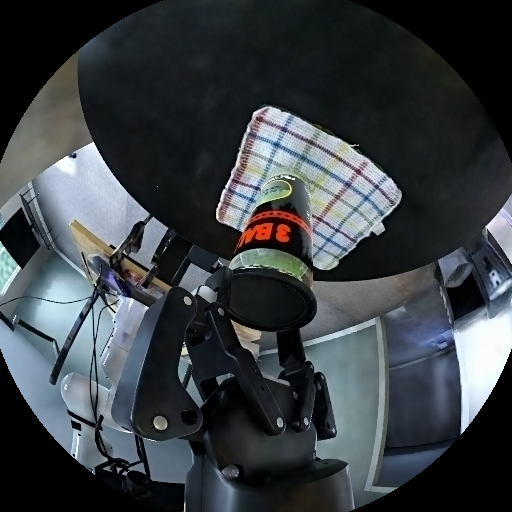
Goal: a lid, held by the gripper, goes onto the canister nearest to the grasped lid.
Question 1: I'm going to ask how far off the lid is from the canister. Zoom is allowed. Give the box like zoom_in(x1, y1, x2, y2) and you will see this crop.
zoom_in(140, 170, 340, 370)
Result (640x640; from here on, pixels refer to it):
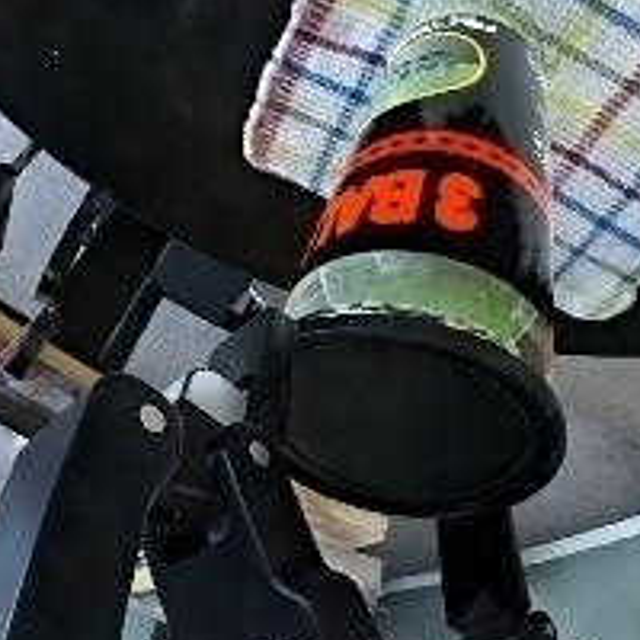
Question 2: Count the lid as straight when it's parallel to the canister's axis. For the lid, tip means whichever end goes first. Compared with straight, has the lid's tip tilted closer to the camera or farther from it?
Farther from the camera.
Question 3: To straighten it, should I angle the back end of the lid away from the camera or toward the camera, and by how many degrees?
Away from the camera, 4 degrees
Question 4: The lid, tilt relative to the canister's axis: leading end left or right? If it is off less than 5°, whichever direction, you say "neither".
neither
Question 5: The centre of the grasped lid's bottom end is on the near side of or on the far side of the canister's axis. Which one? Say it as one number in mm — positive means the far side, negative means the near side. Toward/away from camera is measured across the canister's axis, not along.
0
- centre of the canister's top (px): [402, 411]
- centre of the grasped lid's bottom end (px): [398, 428]
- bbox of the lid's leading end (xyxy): [238, 309, 566, 504]
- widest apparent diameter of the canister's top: 300 px
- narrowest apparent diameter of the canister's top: 157 px
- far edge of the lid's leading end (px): [382, 498]
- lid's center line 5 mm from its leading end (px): [394, 444]
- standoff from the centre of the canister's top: 5 mm
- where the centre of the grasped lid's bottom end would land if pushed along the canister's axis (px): [401, 411]
